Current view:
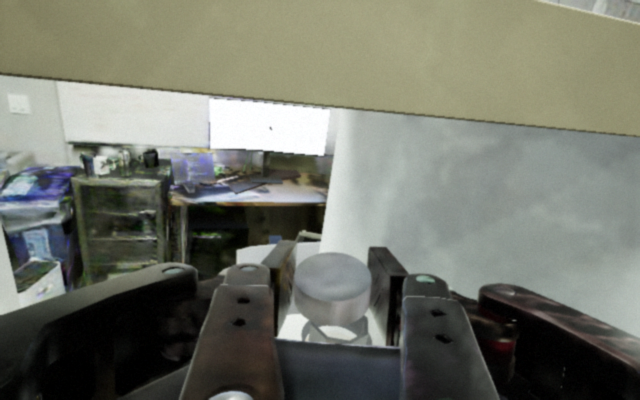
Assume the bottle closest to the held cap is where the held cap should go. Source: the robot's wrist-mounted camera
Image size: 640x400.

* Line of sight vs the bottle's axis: 50°

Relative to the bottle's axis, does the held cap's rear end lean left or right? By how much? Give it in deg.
Left, 6°

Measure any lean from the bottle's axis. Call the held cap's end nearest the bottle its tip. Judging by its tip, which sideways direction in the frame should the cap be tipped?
Left
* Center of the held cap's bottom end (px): (331, 298)
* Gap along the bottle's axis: 0.79 cm
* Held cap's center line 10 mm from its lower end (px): (332, 276)
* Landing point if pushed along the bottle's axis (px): (329, 315)
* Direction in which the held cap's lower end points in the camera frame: [-0.01, 0.90, 0.44]

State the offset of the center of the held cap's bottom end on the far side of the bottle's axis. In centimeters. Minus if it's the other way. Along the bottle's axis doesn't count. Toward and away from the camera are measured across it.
+0.19
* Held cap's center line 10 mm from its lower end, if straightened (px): (335, 275)
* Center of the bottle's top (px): (339, 320)

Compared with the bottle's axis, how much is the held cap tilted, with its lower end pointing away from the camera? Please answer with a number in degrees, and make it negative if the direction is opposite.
+6

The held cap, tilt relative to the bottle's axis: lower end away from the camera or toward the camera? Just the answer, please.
Away
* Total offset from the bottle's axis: 0.48 cm
